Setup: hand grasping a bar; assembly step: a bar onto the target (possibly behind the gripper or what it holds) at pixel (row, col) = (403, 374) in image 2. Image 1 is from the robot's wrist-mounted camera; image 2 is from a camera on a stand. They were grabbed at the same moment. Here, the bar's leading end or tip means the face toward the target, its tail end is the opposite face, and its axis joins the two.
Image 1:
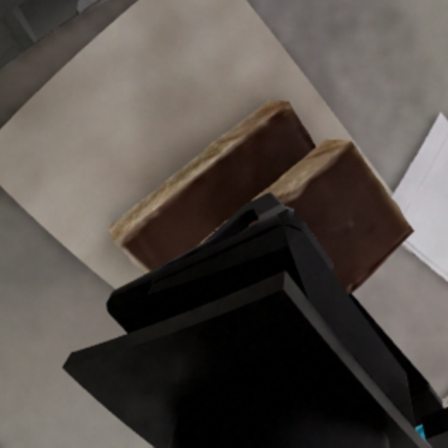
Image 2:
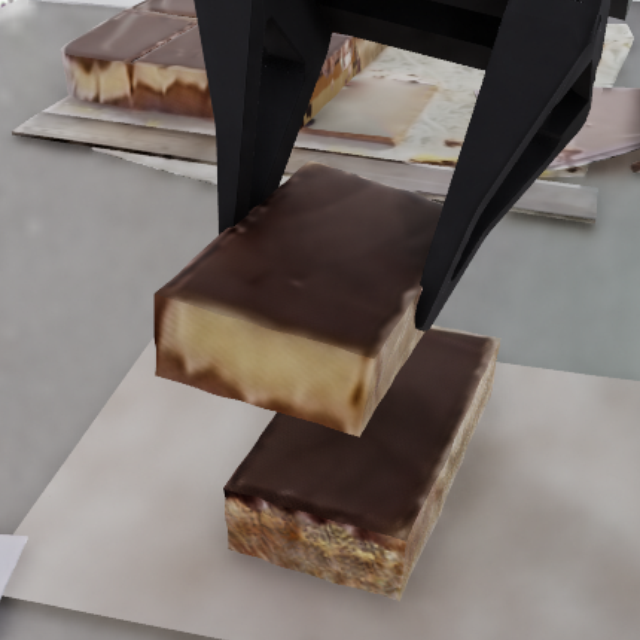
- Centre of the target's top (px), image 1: (236, 213)
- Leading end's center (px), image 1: (284, 247)
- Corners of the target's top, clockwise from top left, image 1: (114, 243), (292, 103), (339, 183), (182, 318)
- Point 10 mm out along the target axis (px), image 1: (244, 218)
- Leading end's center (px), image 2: (321, 322)
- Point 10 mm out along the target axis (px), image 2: (375, 375)
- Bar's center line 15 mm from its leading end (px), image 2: (328, 274)
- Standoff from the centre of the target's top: 26.7 mm
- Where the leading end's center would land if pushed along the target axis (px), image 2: (320, 399)
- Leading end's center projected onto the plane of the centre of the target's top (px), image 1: (260, 230)

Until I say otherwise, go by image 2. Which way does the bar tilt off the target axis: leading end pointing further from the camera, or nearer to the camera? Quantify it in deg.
1° further

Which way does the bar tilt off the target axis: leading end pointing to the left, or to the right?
Left

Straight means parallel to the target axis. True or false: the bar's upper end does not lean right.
false

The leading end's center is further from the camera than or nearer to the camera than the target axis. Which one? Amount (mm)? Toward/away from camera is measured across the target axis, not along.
1.3 mm further

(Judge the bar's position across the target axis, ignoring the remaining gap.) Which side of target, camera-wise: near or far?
Far.

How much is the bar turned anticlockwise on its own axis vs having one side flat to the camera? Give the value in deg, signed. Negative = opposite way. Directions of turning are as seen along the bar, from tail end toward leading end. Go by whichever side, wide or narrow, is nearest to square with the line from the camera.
-18
